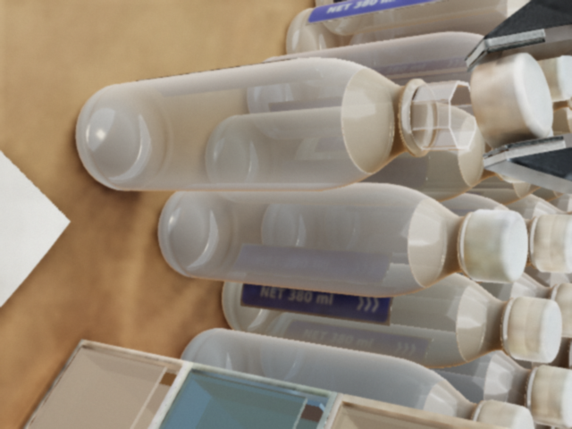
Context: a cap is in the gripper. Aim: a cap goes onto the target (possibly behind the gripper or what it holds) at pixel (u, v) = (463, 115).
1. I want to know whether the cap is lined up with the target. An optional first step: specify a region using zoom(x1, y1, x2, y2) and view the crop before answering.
zoom(410, 30, 560, 180)
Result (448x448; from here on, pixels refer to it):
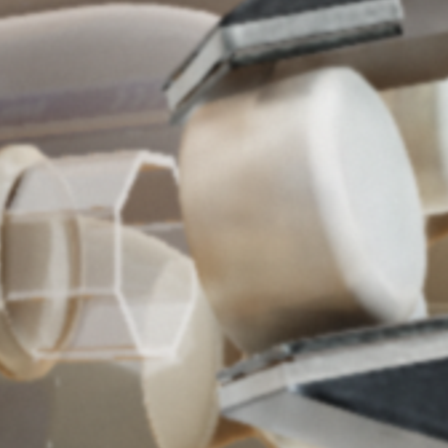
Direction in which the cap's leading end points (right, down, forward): [-0.77, 0.17, 0.62]
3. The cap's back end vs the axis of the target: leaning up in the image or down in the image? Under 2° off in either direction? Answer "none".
Up
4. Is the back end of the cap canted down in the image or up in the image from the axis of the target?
Up
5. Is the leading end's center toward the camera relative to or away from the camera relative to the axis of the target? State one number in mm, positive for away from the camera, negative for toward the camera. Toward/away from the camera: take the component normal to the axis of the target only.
3.3
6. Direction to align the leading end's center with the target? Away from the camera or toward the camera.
Toward
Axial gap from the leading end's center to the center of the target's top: 8.9 mm
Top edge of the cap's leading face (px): (207,104)
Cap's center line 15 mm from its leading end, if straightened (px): (359,224)
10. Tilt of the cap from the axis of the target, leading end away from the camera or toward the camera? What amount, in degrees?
0°
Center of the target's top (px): (157,255)
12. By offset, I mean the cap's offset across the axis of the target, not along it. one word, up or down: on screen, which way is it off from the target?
up
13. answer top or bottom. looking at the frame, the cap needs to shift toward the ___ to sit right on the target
bottom
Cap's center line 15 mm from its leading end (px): (356,199)
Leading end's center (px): (236,233)
